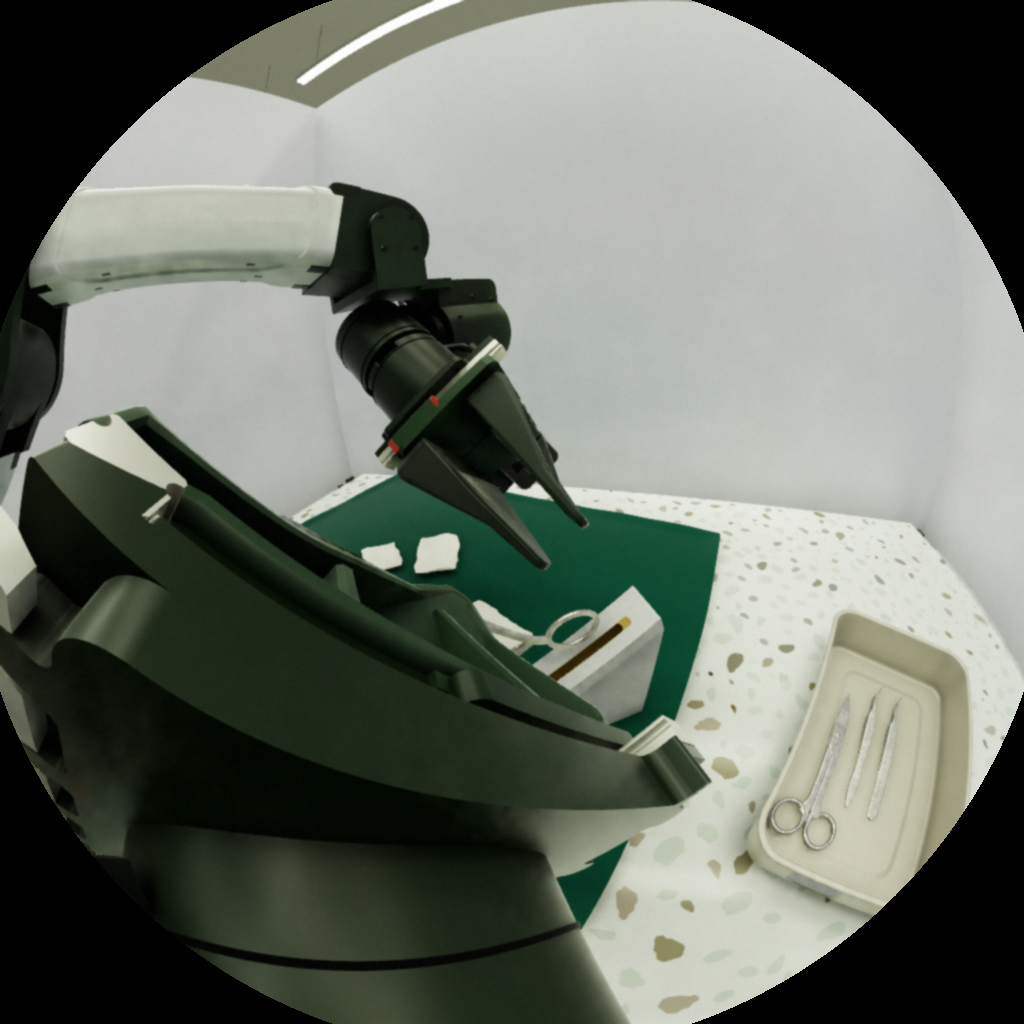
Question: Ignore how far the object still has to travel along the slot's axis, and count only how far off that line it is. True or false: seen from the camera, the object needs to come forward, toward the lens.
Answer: True

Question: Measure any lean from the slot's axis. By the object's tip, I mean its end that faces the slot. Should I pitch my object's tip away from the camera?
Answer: Yes.

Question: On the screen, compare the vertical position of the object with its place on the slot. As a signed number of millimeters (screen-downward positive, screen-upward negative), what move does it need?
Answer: +2 mm

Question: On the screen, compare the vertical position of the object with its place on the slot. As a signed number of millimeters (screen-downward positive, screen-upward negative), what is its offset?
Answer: -2 mm

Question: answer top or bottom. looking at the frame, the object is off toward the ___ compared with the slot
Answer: top

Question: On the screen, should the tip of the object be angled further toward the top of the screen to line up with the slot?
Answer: Yes

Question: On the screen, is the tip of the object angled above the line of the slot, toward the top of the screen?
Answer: No

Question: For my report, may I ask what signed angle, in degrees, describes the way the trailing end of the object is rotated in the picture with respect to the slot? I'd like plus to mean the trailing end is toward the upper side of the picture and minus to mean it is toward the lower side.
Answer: +10°
